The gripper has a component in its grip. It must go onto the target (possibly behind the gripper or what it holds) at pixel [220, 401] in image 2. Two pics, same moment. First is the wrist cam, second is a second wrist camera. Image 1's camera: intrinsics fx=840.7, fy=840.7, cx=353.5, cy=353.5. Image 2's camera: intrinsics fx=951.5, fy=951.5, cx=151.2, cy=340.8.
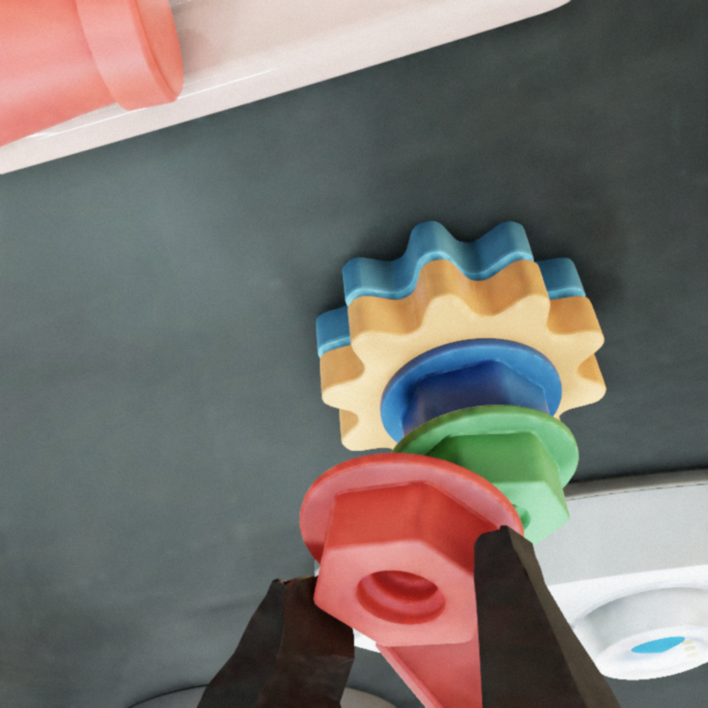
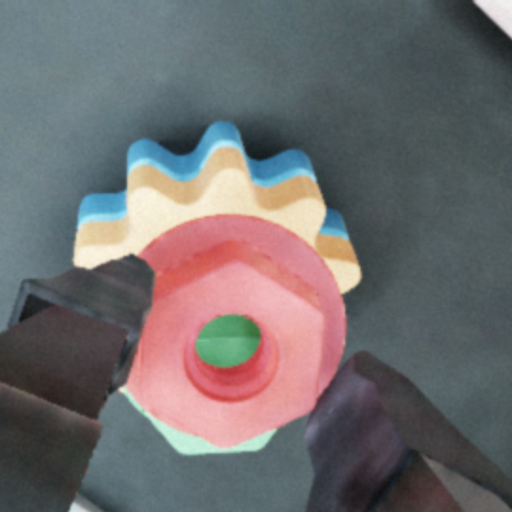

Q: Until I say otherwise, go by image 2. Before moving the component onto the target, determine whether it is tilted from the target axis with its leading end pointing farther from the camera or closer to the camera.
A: farther

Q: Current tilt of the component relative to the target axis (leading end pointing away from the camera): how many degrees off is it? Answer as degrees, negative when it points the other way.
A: 16

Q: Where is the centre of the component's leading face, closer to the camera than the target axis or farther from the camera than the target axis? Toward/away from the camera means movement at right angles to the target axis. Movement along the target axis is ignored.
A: closer

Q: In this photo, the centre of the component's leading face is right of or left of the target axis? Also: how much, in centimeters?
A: right, 0.2 cm

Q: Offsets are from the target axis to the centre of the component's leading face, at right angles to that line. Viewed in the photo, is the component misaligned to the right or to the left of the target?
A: Right
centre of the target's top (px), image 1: [493, 525]
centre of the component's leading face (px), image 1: [410, 528]
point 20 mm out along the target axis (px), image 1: [517, 639]
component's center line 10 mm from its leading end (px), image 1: [402, 583]
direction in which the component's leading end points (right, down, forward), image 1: [0.17, -0.63, 0.75]
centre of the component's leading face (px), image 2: [226, 328]
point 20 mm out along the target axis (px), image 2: [229, 488]
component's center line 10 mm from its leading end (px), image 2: [230, 351]
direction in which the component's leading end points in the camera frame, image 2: [0.02, -0.34, 0.94]
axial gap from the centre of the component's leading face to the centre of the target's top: 0.6 cm
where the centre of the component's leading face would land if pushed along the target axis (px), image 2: [223, 306]
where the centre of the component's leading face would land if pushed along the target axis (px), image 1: [406, 497]
